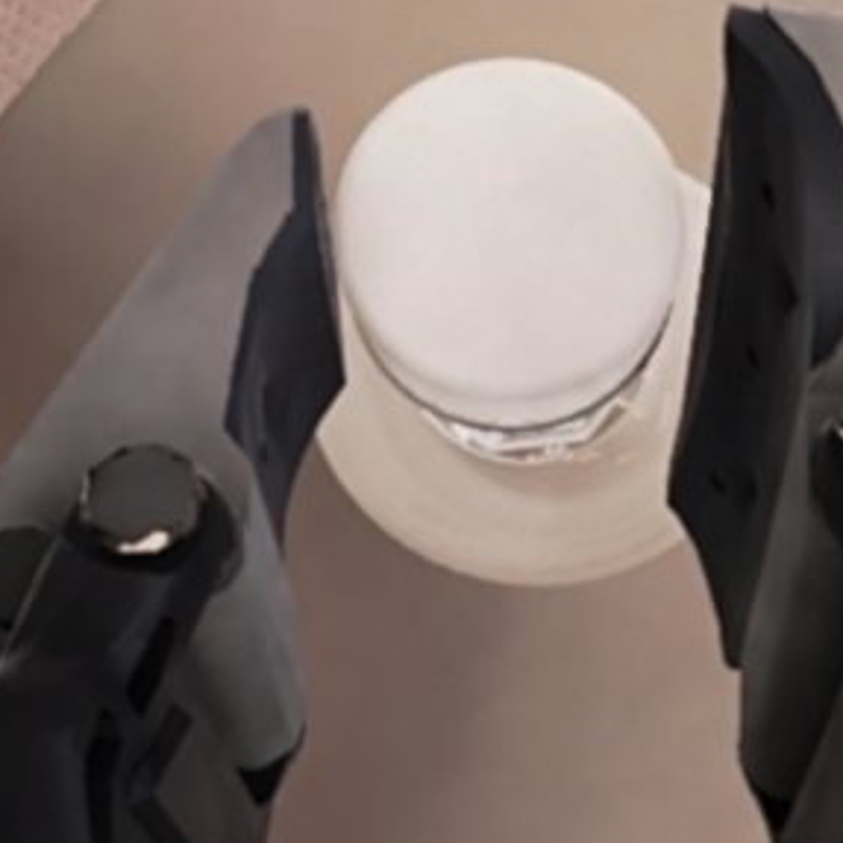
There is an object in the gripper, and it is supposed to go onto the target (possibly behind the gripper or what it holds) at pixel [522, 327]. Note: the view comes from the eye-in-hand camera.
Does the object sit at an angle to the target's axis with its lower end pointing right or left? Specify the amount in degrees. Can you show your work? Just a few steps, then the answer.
Lower end at [511, 271]
20 mm back along its center line: [506, 222]
If it were straight, that would be at [504, 252]
The difference has a component of 2.0 px right
At about 11.77 px/mm, that's 2.0 / 11.77 = 0.2 mm
Its top leans asin(0.2 / 20) = 1° that way, so its lower end points left
Answer: left, 1°

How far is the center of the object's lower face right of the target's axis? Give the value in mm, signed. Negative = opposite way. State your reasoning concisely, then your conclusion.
Lower end at [511, 271], target at [522, 327]
Gap along the axis ≈ 6.5 mm
Pushed straight on, it lands at [513, 276]
Its miss has a component of 9.6 px left
Scale that way ≈ 9.74 px/mm
Offset = 9.6 / 9.74 = 1.0 mm
Answer: -1.0

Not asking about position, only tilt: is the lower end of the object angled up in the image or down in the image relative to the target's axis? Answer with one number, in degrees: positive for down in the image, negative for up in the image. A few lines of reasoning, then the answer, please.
Lower end at [511, 271]
20 mm back along its center line: [506, 222]
If it were straight, that would be at [504, 252]
The difference has a component of 30.8 px up in the image
At about 11.7 px/mm, that's 30.8 / 11.7 = 2.6 mm
Its top leans asin(2.6 / 20) = 7° that way, so its lower end points down in the image
Answer: +7

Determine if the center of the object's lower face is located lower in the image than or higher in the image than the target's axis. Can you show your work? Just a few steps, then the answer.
Lower end at [511, 271], target at [522, 327]
Gap along the axis ≈ 6.5 mm
Pushed straight on, it lands at [513, 276]
Its miss has a component of 50.6 px up in the image
Scale that way ≈ 9.7 px/mm
Offset = 50.6 / 9.7 = 5.2 mm
Answer: higher
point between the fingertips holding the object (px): [506, 137]
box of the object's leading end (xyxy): [349, 116, 674, 433]
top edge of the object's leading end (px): [512, 115]
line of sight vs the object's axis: 12°
